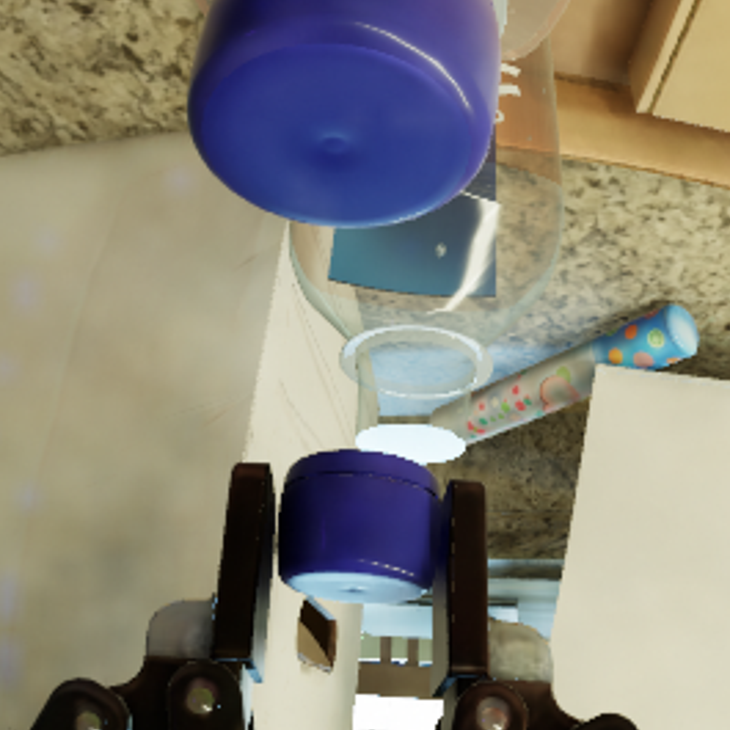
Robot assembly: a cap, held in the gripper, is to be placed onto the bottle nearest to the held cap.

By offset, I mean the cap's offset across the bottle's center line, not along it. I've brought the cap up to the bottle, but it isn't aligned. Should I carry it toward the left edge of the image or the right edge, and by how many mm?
The right edge, 9.1 mm

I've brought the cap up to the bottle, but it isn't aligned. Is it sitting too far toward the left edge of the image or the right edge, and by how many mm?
The left edge, 9.1 mm

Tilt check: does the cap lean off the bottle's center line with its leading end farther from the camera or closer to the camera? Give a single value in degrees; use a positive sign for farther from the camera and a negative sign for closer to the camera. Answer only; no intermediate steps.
4

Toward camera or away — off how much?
5.2 mm toward the camera.
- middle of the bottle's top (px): (410, 445)
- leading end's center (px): (362, 479)
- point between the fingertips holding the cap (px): (362, 488)
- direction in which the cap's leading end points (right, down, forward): [0.05, -0.93, 0.37]
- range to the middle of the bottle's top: 15.2 cm
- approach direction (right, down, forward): [0.06, -0.95, 0.31]

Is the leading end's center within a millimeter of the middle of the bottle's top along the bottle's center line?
no
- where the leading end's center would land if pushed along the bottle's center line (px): (366, 433)
